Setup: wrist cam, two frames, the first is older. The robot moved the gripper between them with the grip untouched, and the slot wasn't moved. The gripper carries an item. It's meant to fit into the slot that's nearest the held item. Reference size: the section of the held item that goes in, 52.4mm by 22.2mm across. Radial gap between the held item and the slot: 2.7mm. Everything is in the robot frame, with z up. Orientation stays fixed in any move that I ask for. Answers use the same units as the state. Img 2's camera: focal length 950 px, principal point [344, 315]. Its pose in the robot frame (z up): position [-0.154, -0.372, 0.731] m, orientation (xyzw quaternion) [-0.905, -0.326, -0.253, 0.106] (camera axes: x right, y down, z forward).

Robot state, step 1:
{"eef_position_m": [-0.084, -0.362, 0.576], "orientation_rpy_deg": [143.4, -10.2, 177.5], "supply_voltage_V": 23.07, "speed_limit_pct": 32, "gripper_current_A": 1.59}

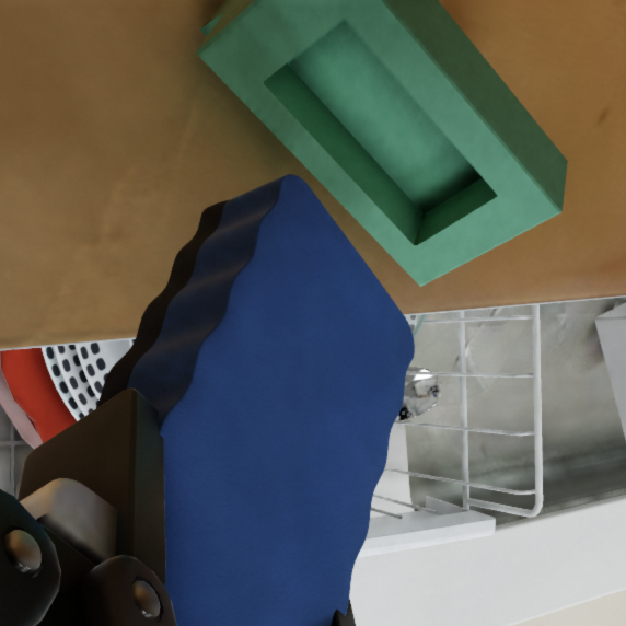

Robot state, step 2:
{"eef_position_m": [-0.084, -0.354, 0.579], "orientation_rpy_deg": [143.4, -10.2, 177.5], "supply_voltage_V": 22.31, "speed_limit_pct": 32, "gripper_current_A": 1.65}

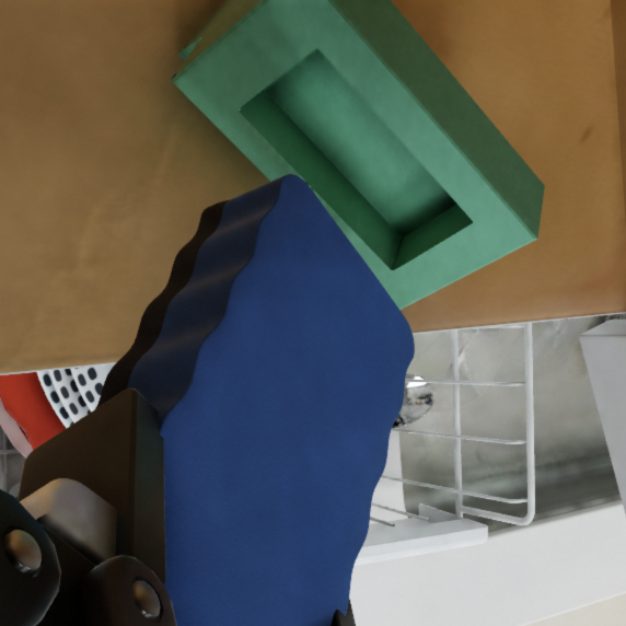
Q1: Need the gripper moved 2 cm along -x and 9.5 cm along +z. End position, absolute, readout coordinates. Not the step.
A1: [-0.104, -0.354, 0.674]

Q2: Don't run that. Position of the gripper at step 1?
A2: [-0.084, -0.362, 0.576]

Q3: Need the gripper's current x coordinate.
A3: -0.084 m

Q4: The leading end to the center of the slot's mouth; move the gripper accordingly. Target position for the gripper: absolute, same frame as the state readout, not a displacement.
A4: [-0.086, -0.323, 0.566]
